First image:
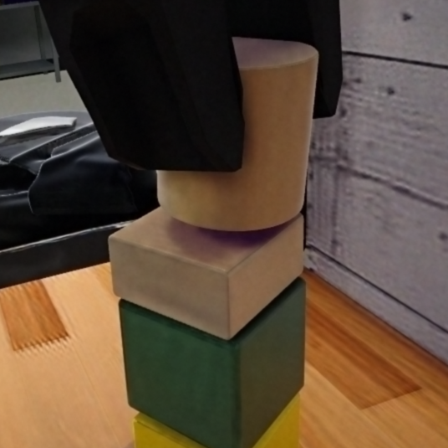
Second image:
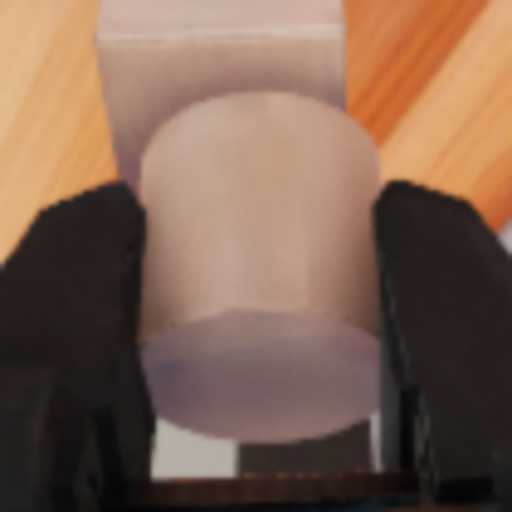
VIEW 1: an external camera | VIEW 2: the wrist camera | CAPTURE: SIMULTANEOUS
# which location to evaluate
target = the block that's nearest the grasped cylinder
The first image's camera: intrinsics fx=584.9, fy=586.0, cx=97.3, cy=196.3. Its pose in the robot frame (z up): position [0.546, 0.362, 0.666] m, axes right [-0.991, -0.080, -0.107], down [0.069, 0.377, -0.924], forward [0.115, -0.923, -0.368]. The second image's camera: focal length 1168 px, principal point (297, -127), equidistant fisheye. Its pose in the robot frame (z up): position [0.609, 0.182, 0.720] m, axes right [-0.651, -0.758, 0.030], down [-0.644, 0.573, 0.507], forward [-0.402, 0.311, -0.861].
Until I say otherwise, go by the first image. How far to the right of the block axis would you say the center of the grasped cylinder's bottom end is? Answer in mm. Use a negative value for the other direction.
+4.9

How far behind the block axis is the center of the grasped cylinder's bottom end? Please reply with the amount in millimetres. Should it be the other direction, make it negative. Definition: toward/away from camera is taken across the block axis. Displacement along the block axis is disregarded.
+1.6

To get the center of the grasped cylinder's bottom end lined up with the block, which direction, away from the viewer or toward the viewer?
toward

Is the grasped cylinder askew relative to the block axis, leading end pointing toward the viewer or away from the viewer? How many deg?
away, 2.4°

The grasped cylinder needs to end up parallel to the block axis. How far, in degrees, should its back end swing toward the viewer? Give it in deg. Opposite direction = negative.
-2.4

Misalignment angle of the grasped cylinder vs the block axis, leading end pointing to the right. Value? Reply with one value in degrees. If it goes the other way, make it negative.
-3.5
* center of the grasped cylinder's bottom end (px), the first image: (228, 198)
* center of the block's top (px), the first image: (205, 223)
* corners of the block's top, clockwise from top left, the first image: (104, 234), (188, 187), (305, 211), (228, 272)
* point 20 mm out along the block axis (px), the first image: (201, 129)
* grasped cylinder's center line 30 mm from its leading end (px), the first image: (235, 50)
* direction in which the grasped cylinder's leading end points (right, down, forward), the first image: [0.05, 0.91, 0.42]
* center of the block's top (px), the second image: (226, 128)
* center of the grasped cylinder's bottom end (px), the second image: (261, 171)
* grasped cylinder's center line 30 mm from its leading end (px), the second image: (264, 383)
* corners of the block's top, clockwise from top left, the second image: (90, 39), (347, 29), (349, 204), (122, 212)
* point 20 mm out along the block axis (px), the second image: (224, 250)
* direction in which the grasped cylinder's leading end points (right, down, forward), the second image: [-0.03, -0.57, 0.82]
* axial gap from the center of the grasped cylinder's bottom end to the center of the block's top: 4.6 mm
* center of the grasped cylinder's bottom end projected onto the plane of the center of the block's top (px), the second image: (261, 145)
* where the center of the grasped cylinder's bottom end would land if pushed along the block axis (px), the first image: (229, 219)

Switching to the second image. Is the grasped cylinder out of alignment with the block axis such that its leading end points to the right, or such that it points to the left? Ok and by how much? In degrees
left, 0.3°

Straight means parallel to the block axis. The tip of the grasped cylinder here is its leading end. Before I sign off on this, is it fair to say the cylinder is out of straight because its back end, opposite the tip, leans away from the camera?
Yes

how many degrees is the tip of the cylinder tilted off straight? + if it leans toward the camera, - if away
+4.3°
